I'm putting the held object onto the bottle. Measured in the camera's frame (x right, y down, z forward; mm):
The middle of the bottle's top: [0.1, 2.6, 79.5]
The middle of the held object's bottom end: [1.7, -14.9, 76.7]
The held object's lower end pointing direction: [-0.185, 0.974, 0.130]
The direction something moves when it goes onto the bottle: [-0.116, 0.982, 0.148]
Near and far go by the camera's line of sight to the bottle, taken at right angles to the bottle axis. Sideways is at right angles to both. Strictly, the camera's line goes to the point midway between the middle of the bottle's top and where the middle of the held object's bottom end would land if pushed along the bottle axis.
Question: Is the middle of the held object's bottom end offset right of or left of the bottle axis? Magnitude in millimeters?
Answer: left, 0.4 mm
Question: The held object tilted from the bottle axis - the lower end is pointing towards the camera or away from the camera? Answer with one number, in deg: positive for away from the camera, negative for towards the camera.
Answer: -1
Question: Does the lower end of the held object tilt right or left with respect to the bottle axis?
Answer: left
